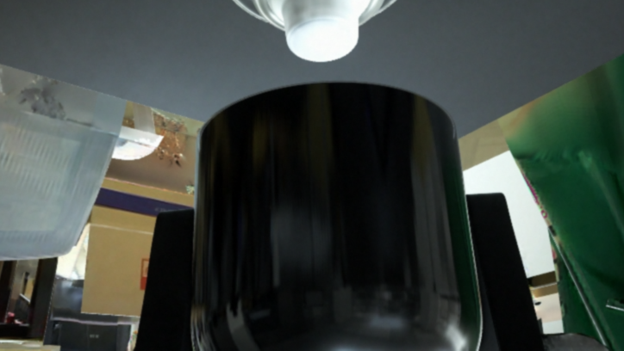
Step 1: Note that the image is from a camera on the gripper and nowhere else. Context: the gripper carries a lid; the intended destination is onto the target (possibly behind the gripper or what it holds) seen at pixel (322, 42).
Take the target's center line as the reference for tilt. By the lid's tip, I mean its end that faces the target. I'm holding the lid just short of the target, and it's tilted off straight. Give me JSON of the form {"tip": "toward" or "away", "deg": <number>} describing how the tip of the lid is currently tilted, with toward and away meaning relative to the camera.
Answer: {"tip": "toward", "deg": 2}
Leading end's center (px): (326, 148)
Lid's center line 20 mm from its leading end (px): (331, 241)
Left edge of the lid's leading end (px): (199, 155)
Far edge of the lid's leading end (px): (329, 192)
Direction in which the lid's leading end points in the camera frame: [-0.05, -0.92, 0.40]
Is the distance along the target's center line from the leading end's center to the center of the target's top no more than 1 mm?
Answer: No
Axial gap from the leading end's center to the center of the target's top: 27.3 mm
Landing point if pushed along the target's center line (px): (320, 41)
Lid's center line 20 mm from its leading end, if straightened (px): (332, 241)
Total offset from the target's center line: 0.7 mm
